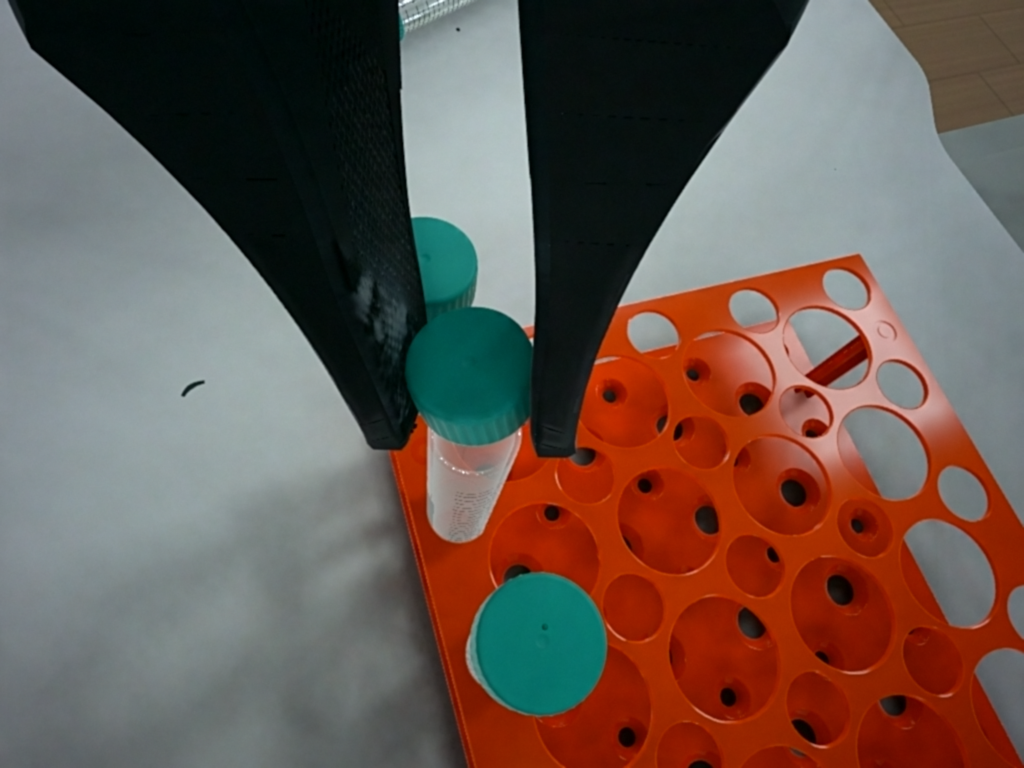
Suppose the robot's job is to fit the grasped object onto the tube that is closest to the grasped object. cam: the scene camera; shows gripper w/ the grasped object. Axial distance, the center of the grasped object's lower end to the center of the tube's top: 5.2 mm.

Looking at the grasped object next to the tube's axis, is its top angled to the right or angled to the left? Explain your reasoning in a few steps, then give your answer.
Lower end at [477, 388]
10 mm back along its center line: [469, 362]
If it were straight, that would be at [482, 363]
The difference has a component of 13.1 px to the left
At about 6.29 px/mm, that's 13.1 / 6.29 = 2.1 mm
Its top leans asin(2.1 / 10) = 12° that way, so its lower end points to the right
So: Left
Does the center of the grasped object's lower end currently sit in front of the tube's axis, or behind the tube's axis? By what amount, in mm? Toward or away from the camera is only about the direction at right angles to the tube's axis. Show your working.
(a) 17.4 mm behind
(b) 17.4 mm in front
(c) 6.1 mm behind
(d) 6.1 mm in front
Lower end at [477, 388], tube at [475, 431]
Gap along the axis ≈ 5.2 mm
Pushed straight on, it lands at [475, 399]
Its miss has a component of 31.9 px away from the viewer
Scale that way ≈ 5.22 px/mm
Offset = 31.9 / 5.22 = 6.1 mm
So: c
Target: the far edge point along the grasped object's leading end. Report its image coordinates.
[488, 334]
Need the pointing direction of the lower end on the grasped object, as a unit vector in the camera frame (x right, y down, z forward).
[0.08, 0.41, 0.91]
